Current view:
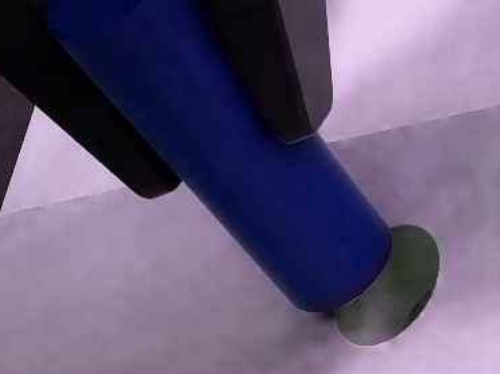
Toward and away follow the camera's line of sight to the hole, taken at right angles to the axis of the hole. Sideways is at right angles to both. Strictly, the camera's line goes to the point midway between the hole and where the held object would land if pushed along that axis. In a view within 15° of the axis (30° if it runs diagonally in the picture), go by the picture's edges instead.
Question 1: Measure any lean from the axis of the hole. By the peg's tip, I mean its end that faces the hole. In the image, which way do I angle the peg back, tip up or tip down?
Tip up

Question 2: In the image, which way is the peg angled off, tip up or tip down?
Tip down

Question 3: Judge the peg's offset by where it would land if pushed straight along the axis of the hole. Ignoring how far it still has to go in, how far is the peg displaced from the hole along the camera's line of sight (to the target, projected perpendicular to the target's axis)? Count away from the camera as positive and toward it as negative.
+7 mm

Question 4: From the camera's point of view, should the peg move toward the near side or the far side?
Toward the near side.

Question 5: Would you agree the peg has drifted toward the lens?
No
